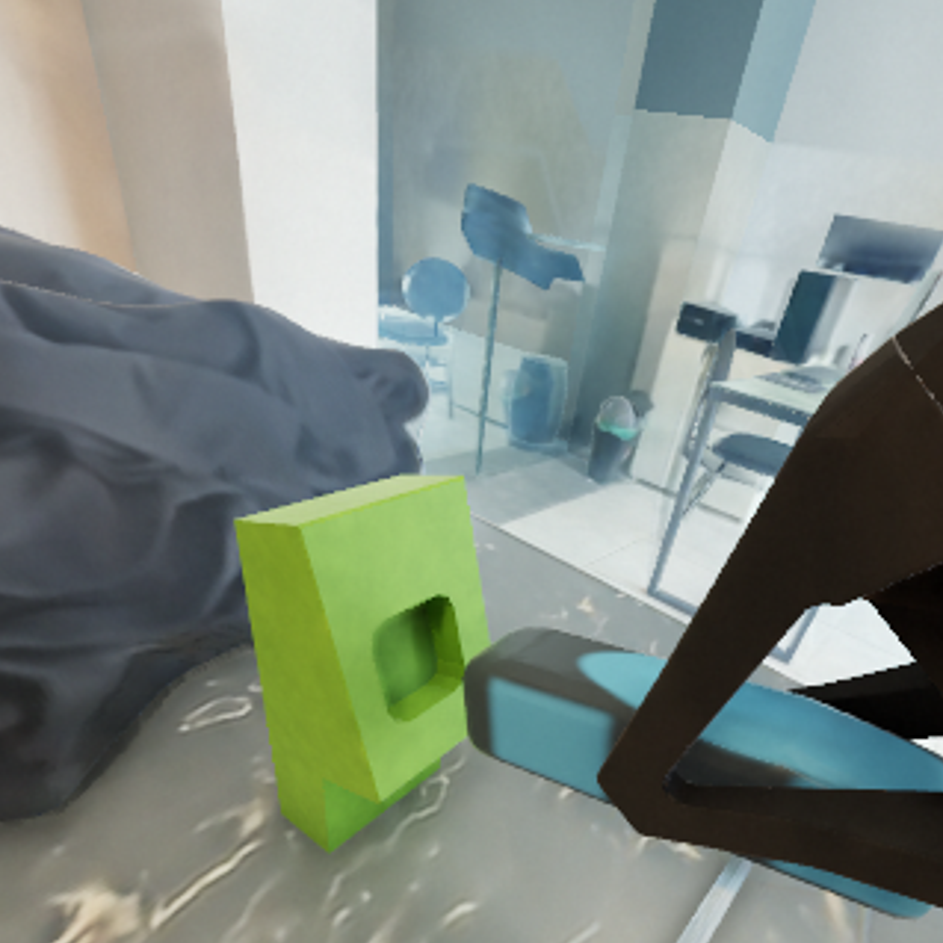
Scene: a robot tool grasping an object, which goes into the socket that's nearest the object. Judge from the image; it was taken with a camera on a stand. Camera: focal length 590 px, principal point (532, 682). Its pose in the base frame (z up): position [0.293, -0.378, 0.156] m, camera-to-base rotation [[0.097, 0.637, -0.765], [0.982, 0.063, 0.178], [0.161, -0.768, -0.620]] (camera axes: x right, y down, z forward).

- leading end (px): (489, 682)
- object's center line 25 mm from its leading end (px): (585, 714)
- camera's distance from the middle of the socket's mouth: 14.5 cm
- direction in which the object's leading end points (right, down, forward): [-0.85, -0.27, 0.46]
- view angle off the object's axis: 59°
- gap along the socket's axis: 17.7 mm
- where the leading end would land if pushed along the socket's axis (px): (435, 668)
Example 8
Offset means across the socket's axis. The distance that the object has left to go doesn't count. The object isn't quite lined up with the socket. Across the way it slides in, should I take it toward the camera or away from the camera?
toward
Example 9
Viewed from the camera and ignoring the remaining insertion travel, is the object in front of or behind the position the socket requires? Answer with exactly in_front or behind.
behind
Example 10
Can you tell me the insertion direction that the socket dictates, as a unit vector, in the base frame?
[-0.63, -0.71, -0.32]
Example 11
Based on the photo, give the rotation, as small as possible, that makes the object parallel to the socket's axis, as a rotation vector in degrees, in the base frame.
[6, -4, -3]
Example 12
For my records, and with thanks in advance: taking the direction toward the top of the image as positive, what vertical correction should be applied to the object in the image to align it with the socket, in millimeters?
+1.5 mm
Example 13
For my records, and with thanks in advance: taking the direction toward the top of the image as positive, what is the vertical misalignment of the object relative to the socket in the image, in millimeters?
-1.5 mm
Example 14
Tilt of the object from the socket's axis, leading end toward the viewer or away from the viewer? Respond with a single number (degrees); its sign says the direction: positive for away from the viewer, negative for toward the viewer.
-7
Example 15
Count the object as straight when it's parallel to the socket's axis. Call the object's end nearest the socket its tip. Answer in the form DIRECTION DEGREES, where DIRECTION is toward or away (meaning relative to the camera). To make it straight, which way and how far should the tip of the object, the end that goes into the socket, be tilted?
away 7
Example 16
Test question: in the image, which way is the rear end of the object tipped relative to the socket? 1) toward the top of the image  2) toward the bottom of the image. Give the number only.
2
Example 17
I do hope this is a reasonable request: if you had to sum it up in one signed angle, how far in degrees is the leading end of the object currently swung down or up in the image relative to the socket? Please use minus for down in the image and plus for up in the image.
+4°
